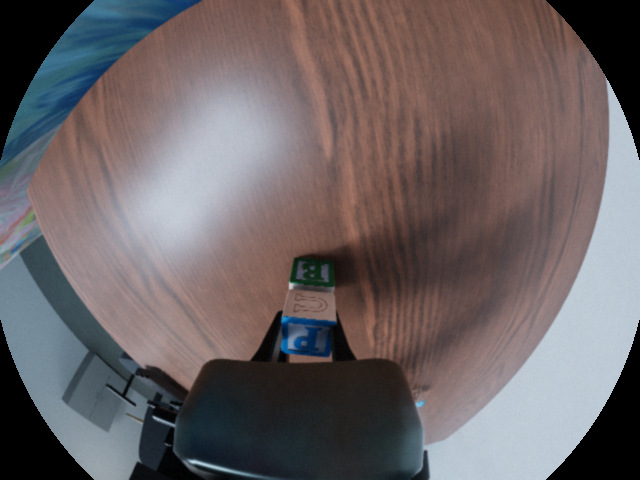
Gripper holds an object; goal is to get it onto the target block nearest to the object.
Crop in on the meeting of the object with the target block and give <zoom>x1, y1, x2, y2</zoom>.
<zoom>240, 260, 360, 380</zoom>
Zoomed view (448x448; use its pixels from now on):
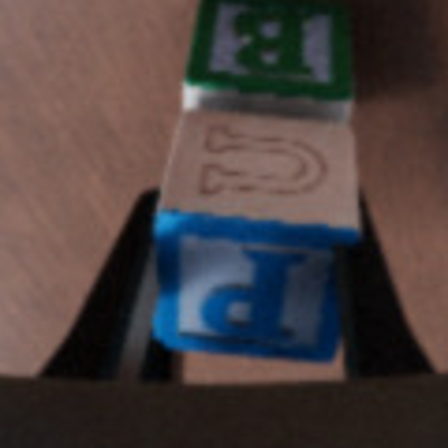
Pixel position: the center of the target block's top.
(261, 151)
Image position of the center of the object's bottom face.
(260, 182)
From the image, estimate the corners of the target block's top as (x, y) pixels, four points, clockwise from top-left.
(183, 81), (354, 98), (331, 211), (179, 197)
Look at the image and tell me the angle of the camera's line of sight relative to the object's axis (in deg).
37
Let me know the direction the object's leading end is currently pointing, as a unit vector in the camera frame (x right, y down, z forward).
[0.01, -0.33, 0.94]
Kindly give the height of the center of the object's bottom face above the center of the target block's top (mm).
5
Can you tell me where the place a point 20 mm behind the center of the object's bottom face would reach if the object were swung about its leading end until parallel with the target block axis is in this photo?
(254, 267)
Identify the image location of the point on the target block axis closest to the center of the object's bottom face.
(260, 171)
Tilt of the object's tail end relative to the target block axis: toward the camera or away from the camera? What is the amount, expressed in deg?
10° toward
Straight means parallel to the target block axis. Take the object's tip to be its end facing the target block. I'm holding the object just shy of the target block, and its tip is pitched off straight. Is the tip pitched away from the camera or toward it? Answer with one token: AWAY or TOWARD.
AWAY
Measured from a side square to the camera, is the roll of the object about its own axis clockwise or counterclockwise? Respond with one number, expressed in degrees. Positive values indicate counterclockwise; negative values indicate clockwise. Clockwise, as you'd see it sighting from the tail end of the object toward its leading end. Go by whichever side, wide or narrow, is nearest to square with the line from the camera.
-1
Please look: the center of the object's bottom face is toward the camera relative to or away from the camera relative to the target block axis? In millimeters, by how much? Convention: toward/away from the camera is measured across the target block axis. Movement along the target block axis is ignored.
3 mm away
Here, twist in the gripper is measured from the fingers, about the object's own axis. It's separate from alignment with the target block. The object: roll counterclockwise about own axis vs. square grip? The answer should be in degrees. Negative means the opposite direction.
-11
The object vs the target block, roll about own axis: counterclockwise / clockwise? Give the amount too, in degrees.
0°
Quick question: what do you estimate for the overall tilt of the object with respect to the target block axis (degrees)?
10
